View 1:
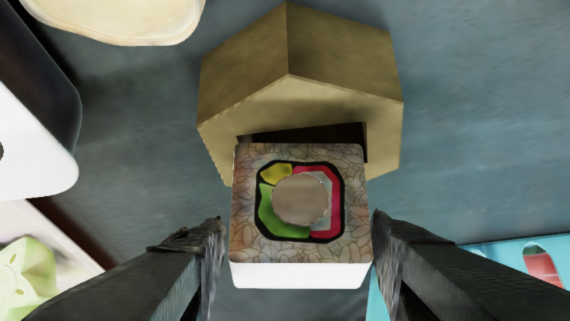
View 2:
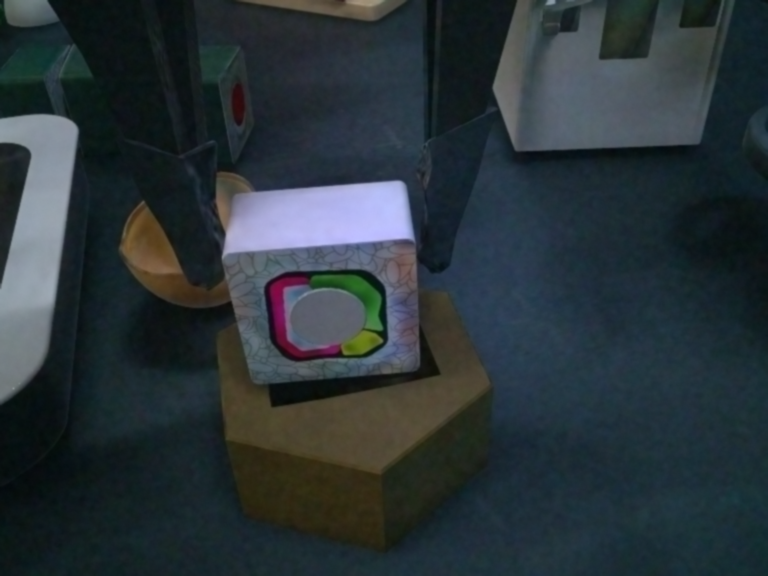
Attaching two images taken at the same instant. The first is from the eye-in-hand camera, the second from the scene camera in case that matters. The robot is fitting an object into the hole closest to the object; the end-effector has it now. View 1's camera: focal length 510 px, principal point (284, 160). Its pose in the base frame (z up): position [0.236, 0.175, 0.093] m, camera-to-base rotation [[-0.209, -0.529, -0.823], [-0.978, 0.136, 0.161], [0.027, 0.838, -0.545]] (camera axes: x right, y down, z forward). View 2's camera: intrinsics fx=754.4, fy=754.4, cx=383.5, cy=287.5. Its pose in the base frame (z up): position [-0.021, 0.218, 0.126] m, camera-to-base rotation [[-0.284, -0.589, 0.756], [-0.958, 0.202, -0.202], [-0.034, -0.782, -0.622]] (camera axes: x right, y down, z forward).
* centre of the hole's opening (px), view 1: (304, 150)
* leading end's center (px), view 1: (297, 161)
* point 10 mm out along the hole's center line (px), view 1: (306, 177)
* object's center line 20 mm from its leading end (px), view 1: (298, 221)
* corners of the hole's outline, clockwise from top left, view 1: (235, 135), (366, 120), (367, 163), (251, 175)
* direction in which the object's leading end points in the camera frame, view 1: [0.00, -0.86, 0.52]
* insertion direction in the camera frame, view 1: [-0.03, -0.84, 0.55]
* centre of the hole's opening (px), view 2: (347, 356)
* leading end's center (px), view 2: (335, 344)
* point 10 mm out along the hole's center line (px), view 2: (345, 324)
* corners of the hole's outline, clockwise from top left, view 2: (260, 339), (414, 311), (441, 376), (271, 409)
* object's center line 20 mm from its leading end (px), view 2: (326, 277)
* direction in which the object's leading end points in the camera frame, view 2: [0.06, 0.76, 0.65]
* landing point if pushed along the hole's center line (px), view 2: (337, 357)
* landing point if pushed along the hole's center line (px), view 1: (296, 150)
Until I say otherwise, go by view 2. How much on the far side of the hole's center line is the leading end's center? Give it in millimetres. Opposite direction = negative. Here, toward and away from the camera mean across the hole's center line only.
0.0
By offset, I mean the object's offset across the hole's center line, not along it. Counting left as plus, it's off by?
2.5 mm
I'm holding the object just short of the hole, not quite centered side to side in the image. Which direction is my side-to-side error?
Leftward.
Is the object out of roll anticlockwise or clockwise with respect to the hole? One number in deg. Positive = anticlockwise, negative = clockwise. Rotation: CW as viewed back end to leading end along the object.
-10
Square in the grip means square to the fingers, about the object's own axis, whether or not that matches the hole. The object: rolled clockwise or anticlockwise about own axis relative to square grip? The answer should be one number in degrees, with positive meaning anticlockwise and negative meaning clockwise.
+1
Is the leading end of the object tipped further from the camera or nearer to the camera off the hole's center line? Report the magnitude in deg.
2° further
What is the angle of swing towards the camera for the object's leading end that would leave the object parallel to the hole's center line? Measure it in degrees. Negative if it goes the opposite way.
+2
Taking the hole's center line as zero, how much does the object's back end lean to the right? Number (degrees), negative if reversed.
-1
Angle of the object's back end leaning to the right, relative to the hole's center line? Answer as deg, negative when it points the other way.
-1
